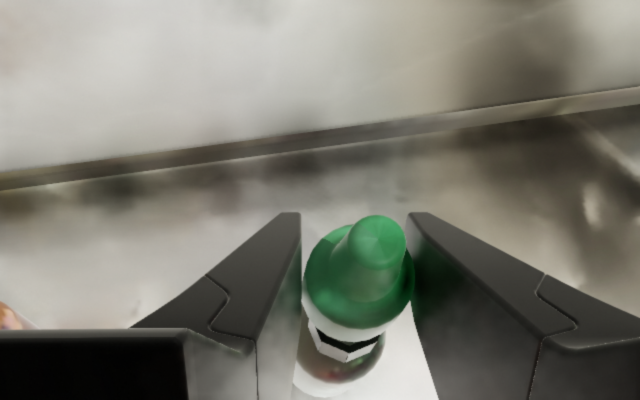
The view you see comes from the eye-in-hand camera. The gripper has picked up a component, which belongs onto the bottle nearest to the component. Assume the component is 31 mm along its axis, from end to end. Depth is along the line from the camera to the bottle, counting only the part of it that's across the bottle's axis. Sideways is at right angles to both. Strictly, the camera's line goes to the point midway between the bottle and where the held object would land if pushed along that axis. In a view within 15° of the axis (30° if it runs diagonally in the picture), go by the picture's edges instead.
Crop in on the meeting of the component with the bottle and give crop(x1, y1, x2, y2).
crop(240, 180, 460, 400)
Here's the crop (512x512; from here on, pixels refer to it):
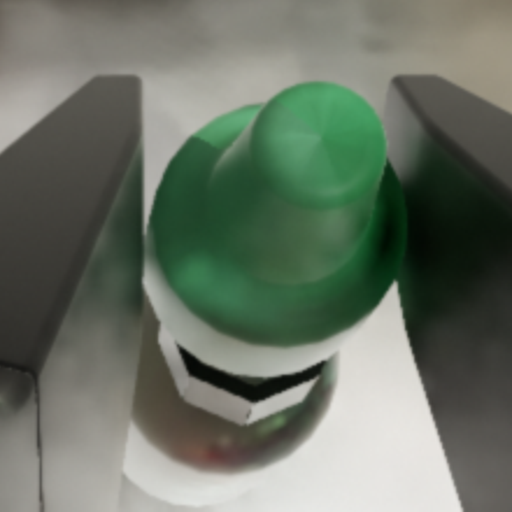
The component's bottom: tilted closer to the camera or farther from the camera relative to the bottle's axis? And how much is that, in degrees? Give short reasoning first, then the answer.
If it were straight, the component would be seen about 18° from end-on
It's seen about 16° from end-on
Its tail end leans 18 - 16 = 2° closer to the camera, so its bottom points farther from the camera
Answer: Farther, 2 deg
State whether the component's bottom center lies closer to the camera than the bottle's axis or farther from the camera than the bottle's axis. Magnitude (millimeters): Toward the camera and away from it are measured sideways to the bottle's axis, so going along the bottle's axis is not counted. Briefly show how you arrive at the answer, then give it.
Bottom at x=260, y=260, bottle at x=251, y=310
Gap along the axis ≈ 6.3 mm
Pushed straight on, it lands at x=253, y=281
Its miss has a component of 27.9 px farther from the camera
Scale that way ≈ 10.86 px/mm
Offset = 27.9 / 10.86 = 2.6 mm
Answer: Farther, 2.6 mm
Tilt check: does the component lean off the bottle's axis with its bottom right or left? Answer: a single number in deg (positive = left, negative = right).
-1
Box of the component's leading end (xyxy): [142, 149, 378, 380]
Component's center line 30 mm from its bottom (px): x=297, y=135
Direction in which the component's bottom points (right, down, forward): [-0.03, 0.42, 0.91]
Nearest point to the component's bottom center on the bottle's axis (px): x=258, y=291
